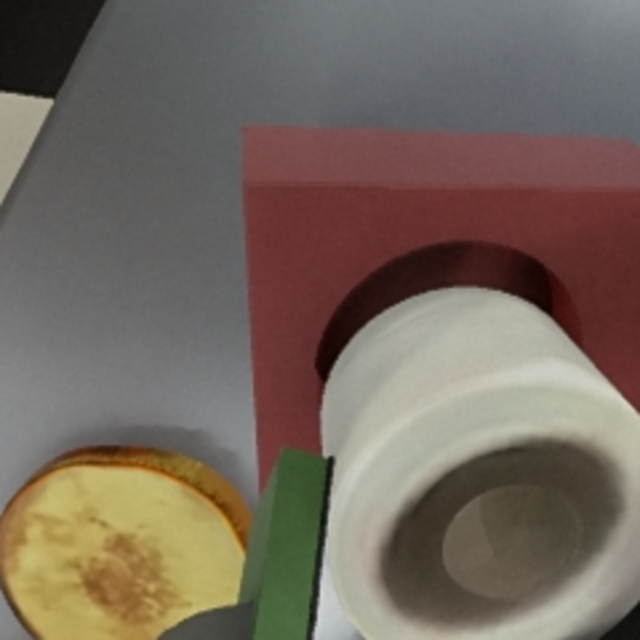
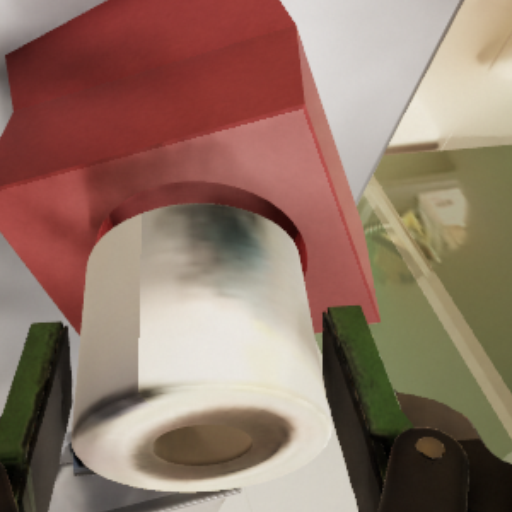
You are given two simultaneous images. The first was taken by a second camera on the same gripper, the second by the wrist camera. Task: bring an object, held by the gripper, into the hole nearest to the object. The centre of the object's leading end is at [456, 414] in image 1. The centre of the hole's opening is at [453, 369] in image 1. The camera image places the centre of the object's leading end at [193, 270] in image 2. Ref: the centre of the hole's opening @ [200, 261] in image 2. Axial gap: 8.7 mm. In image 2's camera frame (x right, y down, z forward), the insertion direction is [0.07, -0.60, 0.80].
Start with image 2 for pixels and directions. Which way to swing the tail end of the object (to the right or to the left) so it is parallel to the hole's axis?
left
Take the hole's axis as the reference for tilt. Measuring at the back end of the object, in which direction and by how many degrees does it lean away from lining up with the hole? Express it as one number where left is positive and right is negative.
-7°
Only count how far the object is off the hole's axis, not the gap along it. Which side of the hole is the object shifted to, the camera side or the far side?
The camera side, 5.8 mm.
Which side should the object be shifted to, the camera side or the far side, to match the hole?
The far side, 5.8 mm.
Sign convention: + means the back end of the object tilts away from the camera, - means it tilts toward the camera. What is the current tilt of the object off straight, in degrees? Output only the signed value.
+6
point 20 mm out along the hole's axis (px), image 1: [477, 421]
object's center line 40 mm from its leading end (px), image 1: [501, 520]
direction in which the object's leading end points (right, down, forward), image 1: [-0.19, -0.39, 0.90]
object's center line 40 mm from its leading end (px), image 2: [200, 416]
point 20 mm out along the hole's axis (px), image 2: [195, 318]
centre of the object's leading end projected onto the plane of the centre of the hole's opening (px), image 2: [195, 247]
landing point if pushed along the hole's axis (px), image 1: [447, 392]
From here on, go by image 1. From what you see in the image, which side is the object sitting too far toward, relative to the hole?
The left
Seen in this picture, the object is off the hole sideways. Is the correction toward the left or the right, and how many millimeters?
Toward the right, 3.3 mm
